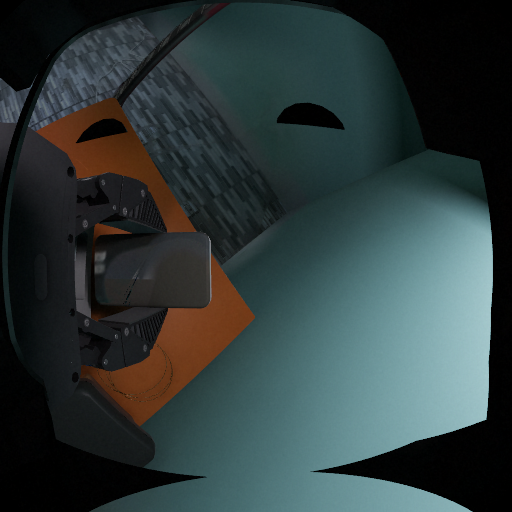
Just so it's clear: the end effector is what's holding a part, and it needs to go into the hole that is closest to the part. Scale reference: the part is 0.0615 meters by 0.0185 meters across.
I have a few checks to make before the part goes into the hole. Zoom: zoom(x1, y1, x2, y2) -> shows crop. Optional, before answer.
zoom(20, 160, 220, 360)
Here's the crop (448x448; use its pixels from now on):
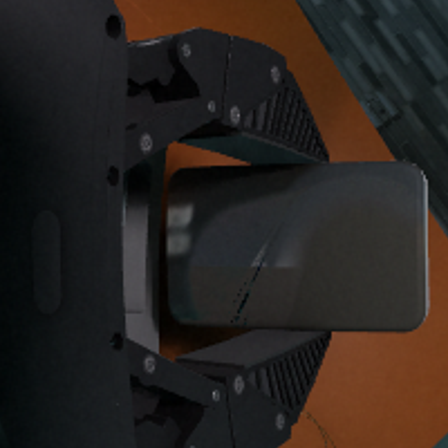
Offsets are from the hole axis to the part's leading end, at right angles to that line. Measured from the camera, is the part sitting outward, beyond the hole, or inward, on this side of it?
Inward
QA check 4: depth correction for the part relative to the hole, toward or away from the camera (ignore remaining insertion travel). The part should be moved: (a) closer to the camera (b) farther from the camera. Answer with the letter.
b
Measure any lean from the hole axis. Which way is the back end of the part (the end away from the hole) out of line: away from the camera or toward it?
Toward it
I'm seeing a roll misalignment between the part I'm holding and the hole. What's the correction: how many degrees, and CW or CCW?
7° CW
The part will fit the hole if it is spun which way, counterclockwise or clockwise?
clockwise
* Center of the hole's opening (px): (135, 234)
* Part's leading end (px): (175, 246)
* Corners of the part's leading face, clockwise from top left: (165, 175), (187, 180), (187, 311), (166, 316)
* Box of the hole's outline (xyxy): [121, 150, 152, 313]
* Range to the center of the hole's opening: 24.3 cm
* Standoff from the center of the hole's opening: 21.1 mm
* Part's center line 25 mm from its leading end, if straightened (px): (230, 246)
